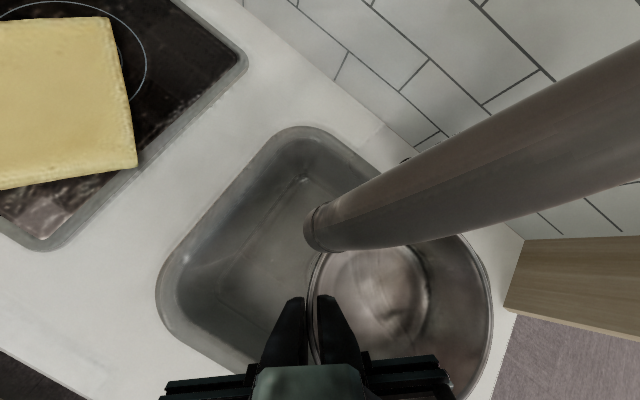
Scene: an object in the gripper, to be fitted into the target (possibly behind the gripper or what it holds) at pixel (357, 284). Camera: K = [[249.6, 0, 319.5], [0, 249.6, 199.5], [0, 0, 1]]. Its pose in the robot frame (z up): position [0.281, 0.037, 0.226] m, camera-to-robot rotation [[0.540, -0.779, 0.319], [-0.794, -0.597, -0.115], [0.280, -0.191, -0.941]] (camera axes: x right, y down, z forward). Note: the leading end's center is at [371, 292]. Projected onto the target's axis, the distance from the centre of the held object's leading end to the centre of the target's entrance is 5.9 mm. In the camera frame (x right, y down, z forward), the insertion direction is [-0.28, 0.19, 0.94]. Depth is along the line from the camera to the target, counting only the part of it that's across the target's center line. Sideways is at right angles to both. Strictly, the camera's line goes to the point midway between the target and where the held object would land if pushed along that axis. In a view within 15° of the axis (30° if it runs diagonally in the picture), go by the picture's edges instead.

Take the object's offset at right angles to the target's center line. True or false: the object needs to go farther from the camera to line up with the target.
False
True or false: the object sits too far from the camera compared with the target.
True
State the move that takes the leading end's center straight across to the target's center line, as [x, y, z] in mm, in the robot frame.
[-0.1, 10.0, 0.0]
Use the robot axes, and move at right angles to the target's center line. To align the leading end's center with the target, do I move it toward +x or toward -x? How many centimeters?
0.0 cm
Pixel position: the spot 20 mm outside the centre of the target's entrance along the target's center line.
[369, 288]
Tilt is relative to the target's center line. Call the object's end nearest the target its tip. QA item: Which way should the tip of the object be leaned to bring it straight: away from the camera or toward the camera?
The tip should be leaned 3° toward the camera.
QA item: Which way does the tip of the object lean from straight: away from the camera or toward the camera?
The tip leans 3° away from the camera.
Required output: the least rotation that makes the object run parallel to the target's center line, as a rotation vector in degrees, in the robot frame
[3, 2, 0]
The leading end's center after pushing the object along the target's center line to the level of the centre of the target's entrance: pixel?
[367, 291]
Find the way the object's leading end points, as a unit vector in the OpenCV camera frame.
[-0.22, 0.19, 0.96]
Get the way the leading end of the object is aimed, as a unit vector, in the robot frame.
[0.04, -0.05, -1.00]
